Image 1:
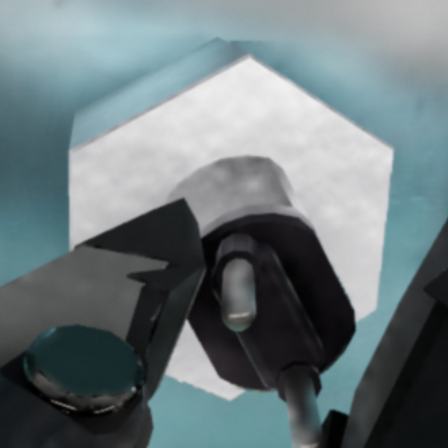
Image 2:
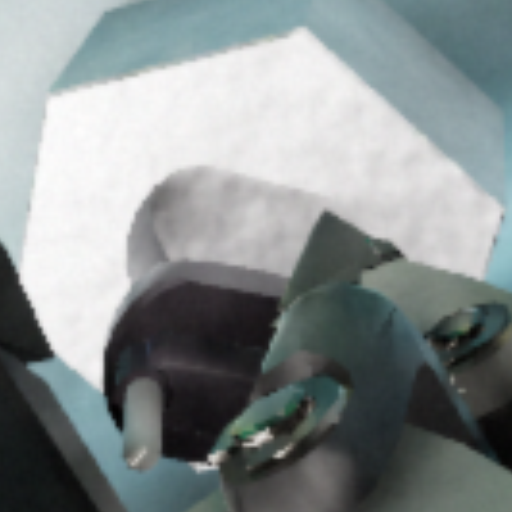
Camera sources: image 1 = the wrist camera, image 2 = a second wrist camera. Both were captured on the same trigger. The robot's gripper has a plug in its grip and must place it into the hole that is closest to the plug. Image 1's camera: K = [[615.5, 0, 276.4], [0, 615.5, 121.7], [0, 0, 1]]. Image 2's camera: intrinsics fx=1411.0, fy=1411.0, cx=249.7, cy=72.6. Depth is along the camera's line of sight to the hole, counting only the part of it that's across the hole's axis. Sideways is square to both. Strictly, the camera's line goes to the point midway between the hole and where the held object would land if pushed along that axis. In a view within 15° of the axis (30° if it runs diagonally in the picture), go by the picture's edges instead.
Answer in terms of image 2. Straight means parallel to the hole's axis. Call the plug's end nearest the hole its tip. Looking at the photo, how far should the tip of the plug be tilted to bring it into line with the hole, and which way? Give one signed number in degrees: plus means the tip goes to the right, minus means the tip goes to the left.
9°
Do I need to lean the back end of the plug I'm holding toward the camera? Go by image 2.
No.
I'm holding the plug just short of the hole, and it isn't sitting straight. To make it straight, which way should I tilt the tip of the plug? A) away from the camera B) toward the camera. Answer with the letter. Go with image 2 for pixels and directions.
B
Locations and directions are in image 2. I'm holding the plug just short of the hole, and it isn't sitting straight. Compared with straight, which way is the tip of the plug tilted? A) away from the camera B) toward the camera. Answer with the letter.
A
